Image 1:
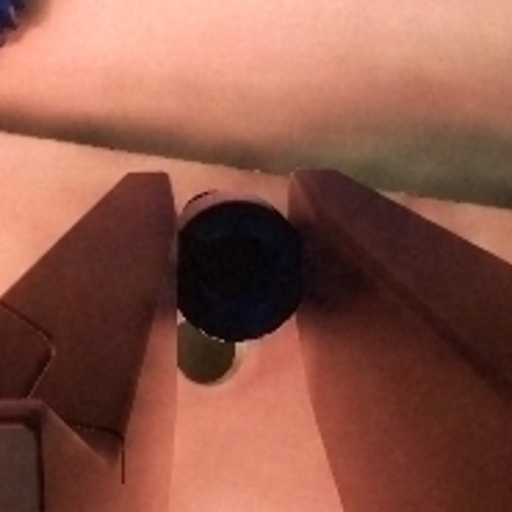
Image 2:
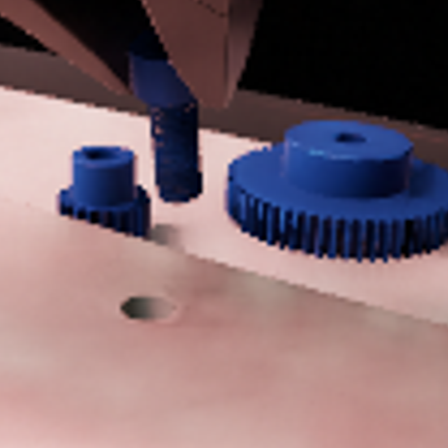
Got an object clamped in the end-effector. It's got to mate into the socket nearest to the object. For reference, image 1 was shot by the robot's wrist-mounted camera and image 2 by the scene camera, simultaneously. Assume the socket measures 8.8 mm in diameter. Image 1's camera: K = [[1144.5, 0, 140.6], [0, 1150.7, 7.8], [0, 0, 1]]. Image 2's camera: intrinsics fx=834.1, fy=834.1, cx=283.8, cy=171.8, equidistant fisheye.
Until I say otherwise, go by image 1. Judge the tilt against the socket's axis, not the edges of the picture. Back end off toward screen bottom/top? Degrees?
Toward screen bottom, 15°
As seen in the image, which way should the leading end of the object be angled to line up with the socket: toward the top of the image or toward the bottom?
bottom
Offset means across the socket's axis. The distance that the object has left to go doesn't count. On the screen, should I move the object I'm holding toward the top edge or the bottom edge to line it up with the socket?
bottom
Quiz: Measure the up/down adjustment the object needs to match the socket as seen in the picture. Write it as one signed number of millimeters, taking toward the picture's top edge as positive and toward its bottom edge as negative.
-13 mm
